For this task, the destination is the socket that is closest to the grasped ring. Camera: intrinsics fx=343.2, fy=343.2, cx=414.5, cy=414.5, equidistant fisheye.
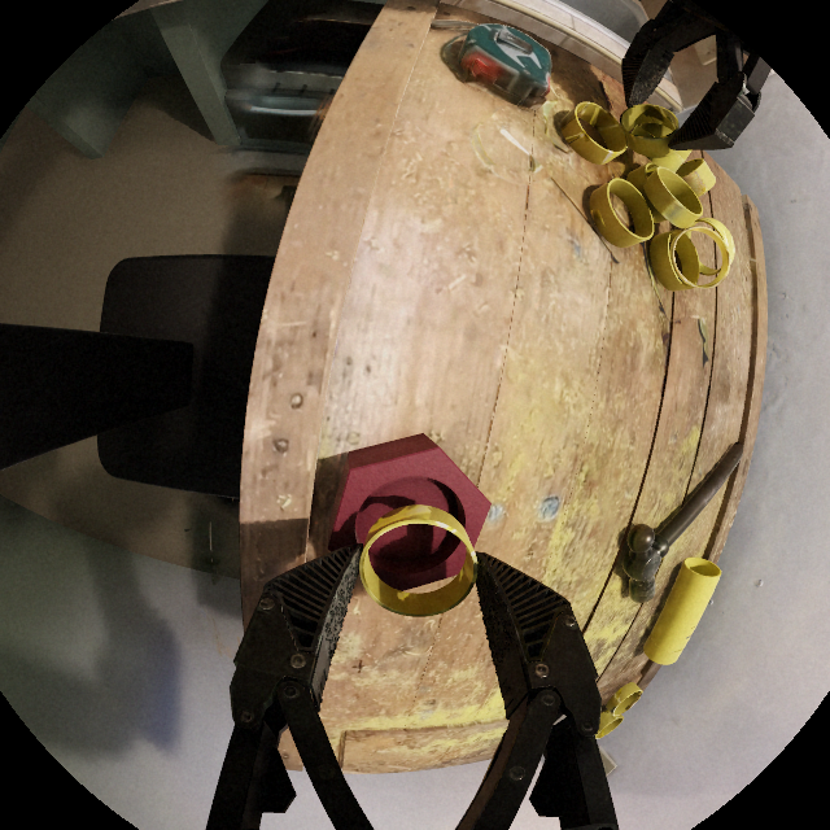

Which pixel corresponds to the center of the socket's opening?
(411, 528)
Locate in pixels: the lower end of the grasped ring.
(417, 552)
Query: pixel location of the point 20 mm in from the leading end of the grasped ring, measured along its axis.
(418, 572)
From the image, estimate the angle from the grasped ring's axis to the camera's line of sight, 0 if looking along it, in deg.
25.8°
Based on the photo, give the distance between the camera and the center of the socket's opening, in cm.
17.6 cm
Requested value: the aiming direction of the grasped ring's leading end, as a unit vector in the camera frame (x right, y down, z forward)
[-0.02, -0.05, 1.00]
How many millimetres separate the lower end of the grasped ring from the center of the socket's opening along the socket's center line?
10.1 mm
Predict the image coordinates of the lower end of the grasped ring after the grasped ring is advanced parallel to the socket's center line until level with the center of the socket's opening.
(413, 543)
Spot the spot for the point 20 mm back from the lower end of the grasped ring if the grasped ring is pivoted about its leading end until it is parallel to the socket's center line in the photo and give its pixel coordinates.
(426, 575)
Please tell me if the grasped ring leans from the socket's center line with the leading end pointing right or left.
Right
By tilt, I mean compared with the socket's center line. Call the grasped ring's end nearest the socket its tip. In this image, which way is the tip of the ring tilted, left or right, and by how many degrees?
Right, 7.9 degrees
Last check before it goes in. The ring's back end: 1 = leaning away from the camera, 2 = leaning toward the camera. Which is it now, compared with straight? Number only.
2
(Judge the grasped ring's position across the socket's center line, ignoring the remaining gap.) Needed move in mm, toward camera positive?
8.5 mm
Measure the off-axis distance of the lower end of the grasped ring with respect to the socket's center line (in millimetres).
8.8 mm
